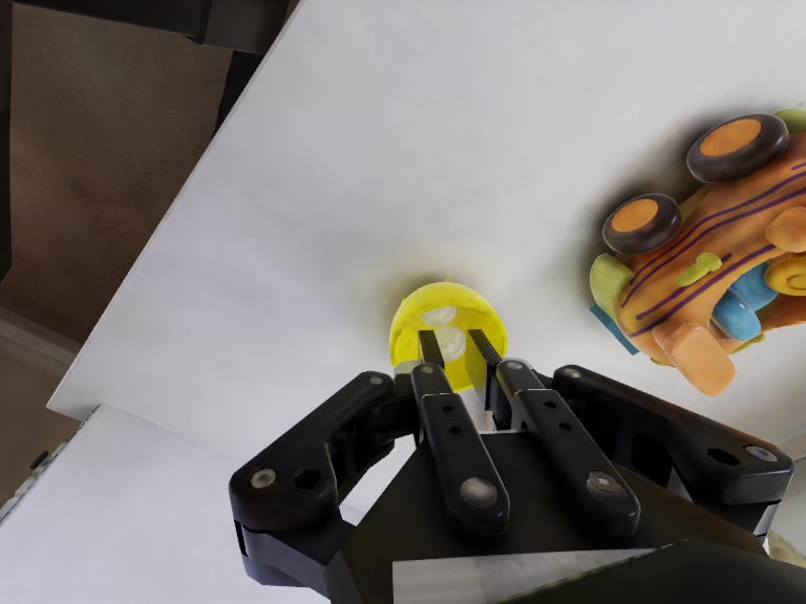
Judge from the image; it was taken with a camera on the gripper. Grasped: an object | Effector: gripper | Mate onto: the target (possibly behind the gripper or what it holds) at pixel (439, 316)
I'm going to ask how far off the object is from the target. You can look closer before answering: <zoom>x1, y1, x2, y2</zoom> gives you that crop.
<zoom>400, 290, 510, 400</zoom>
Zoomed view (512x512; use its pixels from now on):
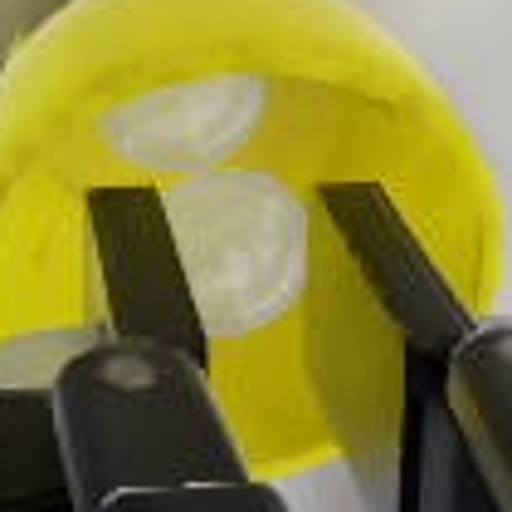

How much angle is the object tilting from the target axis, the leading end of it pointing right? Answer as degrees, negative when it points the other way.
0

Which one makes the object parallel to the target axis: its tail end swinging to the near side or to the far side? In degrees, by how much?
1° to the far side

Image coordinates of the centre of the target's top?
[184, 121]

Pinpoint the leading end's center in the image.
[217, 238]

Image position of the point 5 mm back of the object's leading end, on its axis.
[225, 267]

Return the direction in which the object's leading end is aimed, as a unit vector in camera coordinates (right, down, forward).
[-0.06, -0.51, 0.86]

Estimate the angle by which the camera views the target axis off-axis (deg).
36

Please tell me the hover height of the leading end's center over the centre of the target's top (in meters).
0.020

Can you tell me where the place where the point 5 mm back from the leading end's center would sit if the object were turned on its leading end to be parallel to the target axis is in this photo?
[225, 268]

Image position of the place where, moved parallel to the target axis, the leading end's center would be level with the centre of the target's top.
[188, 132]

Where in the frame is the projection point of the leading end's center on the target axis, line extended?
[213, 226]
